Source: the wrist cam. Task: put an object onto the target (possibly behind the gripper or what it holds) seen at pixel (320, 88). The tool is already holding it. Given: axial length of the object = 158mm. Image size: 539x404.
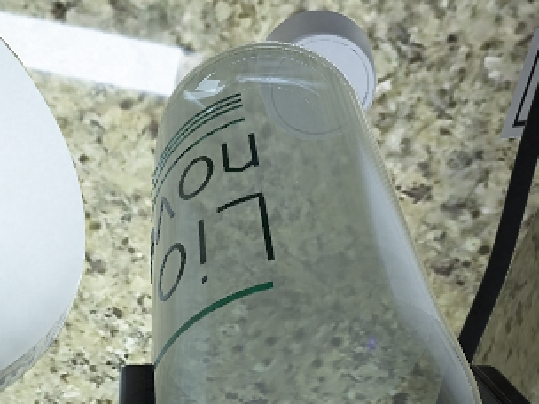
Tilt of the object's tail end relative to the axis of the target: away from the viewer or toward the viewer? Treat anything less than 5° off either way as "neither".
Away
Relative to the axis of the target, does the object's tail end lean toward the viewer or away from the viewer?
Away
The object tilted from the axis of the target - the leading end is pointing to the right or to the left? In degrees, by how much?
0°
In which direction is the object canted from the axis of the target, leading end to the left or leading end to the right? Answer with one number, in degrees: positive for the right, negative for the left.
0
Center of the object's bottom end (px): (258, 133)
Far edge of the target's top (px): (330, 139)
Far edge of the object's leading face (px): (278, 211)
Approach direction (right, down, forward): [0.07, -0.55, 0.83]
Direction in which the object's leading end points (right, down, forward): [0.01, -0.69, 0.72]
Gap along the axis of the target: 31 mm
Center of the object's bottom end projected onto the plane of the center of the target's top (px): (253, 96)
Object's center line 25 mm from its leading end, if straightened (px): (263, 170)
